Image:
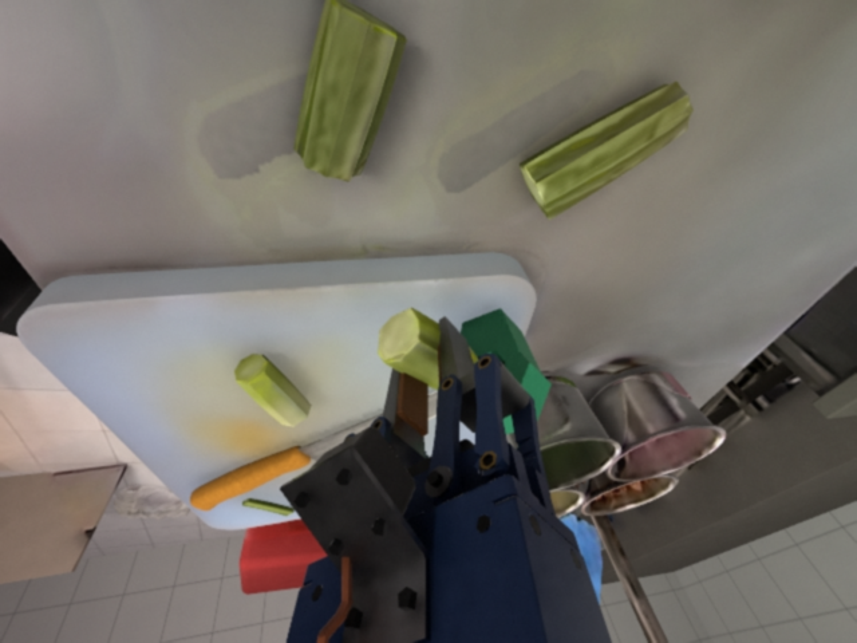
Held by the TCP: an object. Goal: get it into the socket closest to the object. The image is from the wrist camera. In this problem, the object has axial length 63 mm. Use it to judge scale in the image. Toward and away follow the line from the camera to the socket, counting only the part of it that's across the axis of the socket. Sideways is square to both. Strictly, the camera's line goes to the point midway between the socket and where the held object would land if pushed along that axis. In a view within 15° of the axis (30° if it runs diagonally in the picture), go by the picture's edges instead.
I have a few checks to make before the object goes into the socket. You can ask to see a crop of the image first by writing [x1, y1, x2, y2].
[360, 260, 550, 450]
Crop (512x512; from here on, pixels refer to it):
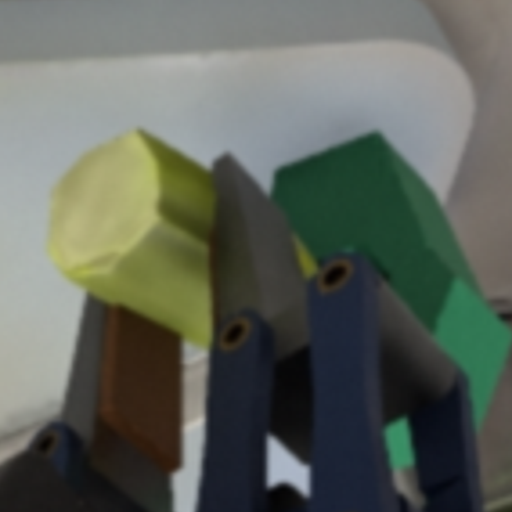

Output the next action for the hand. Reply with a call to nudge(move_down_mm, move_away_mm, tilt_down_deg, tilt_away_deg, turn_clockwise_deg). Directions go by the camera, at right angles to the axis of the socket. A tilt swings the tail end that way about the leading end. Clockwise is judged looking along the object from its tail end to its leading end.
nudge(-7.6, 0.3, -3, 6, 0)
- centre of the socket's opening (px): (333, 311)
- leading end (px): (269, 302)
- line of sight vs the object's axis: 36°
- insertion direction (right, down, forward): [0.59, 0.49, 0.64]
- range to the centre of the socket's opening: 25.4 cm
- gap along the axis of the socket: 21.5 mm
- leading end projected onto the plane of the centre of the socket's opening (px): (316, 337)
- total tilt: 7°
